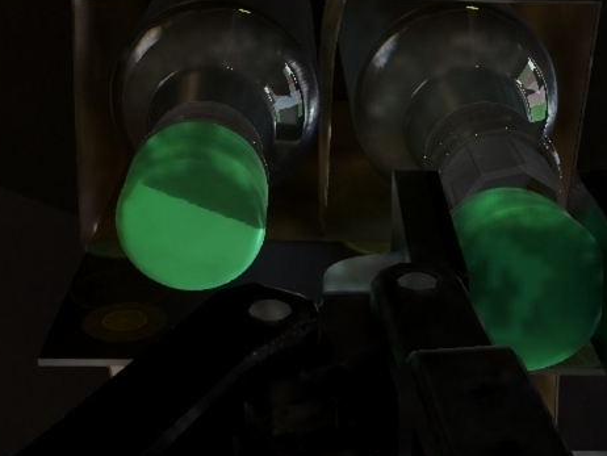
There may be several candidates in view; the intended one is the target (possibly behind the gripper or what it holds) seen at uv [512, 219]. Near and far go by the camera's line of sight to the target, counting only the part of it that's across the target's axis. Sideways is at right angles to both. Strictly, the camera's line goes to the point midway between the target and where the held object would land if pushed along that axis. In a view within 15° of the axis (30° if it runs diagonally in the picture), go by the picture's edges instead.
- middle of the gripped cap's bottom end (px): (503,261)
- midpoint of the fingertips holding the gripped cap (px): (500,224)
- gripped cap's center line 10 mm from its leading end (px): (516,277)
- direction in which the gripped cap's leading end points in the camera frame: [-0.04, -0.23, 0.97]
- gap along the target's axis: 9.9 mm
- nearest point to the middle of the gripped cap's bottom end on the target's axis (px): (523,243)
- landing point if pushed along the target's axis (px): (492,236)

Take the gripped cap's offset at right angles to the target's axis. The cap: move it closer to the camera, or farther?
Closer

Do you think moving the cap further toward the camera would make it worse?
No

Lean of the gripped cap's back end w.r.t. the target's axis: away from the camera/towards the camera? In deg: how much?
towards, 10°

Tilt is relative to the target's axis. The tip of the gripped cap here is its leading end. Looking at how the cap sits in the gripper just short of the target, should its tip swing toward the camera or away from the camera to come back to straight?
Its tip should swing 10° toward the camera.

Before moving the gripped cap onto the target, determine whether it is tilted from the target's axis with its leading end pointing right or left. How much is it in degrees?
left, 5°
